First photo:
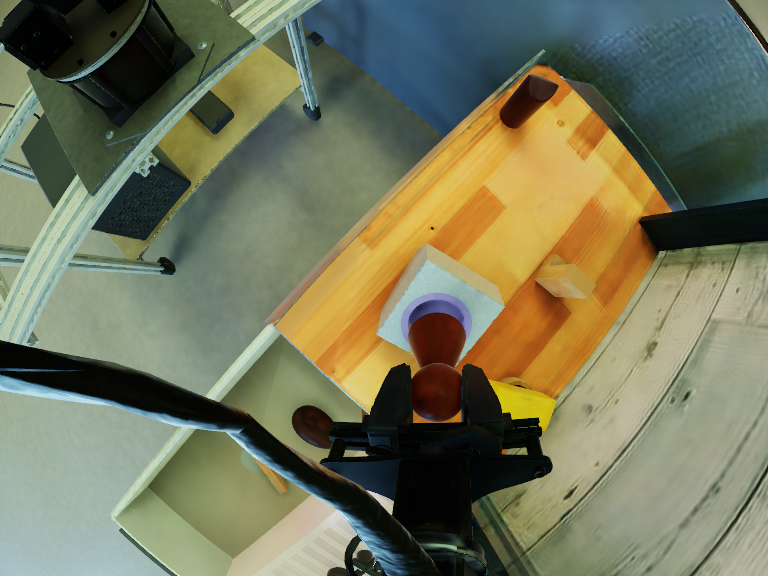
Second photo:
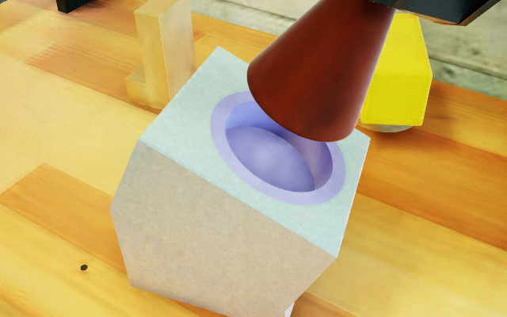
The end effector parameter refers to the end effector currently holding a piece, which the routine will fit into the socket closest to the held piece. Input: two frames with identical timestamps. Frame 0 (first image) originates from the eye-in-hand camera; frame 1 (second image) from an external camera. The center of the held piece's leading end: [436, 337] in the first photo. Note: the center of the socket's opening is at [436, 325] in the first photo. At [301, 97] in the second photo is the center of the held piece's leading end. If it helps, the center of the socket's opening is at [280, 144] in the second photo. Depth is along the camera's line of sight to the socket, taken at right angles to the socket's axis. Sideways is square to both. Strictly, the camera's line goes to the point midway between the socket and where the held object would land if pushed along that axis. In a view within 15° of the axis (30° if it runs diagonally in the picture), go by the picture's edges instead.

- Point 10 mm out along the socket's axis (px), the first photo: [436, 332]
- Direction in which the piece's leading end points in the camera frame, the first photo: [0.12, -0.41, 0.90]
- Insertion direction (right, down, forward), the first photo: [0.10, -0.41, 0.91]
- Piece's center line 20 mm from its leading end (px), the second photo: [333, 49]
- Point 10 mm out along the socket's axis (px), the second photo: [293, 124]
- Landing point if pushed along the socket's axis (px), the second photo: [271, 143]
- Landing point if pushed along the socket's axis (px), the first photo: [436, 321]

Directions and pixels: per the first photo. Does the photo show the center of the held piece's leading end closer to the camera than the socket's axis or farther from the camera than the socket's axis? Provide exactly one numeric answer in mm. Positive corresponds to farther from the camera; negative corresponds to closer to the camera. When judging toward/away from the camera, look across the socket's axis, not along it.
-3.5

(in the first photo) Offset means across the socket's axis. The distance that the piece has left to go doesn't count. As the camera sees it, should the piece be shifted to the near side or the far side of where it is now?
the far side

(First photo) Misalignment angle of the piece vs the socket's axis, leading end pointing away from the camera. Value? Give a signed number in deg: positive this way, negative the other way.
0.1

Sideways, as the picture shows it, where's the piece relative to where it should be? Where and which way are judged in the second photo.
Too far left

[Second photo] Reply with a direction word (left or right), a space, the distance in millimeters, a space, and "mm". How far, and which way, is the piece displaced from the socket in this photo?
left 2.7 mm
